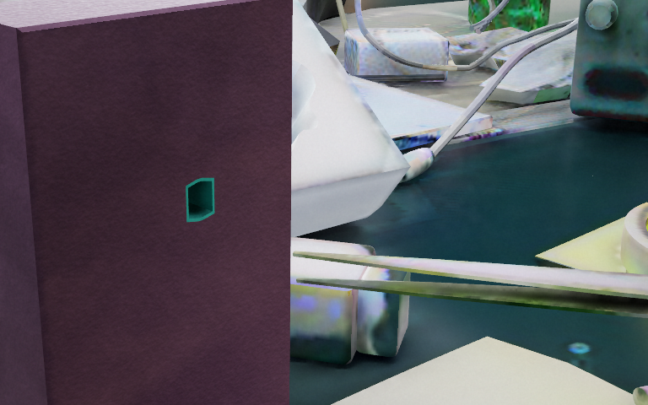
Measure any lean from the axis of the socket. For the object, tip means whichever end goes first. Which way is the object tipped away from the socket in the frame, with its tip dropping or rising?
dropping
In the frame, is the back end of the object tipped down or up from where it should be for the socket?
up
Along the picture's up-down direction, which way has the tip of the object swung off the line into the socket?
Downward
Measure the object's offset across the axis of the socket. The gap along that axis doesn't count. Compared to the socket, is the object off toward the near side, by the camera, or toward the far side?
Toward the far side, 6.1 mm.
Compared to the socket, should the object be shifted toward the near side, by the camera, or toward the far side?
Toward the near side, 6.1 mm.
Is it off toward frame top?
No
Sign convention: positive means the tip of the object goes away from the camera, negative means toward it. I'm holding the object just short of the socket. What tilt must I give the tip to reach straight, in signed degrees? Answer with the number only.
6.0
